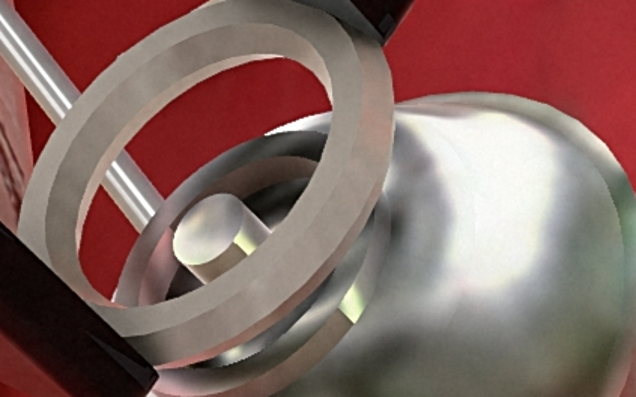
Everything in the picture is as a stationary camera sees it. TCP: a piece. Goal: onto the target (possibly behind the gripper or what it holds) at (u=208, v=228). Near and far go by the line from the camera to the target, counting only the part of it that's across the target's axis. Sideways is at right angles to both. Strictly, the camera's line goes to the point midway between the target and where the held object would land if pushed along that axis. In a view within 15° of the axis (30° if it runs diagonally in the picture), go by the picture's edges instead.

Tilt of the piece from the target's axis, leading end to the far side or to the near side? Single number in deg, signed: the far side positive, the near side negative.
0
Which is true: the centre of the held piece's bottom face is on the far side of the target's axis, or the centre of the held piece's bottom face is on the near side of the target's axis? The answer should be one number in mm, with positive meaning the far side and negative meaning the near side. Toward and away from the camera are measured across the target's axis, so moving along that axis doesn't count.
-2.6
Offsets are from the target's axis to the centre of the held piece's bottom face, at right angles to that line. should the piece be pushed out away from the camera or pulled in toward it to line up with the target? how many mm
pushed out away from the camera, 2.6 mm
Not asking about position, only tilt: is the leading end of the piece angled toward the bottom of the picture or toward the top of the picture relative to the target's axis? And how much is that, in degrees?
Down, 1°
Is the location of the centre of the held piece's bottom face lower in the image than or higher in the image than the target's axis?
Higher
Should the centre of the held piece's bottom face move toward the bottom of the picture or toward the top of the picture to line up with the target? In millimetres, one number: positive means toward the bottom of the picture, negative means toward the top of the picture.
2.9
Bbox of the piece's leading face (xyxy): [43, 23, 403, 376]
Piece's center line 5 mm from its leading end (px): (189, 166)
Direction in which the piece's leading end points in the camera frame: [0.54, 0.53, 0.66]
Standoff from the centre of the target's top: 3.8 mm
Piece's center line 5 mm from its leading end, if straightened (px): (188, 167)
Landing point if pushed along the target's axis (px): (241, 218)
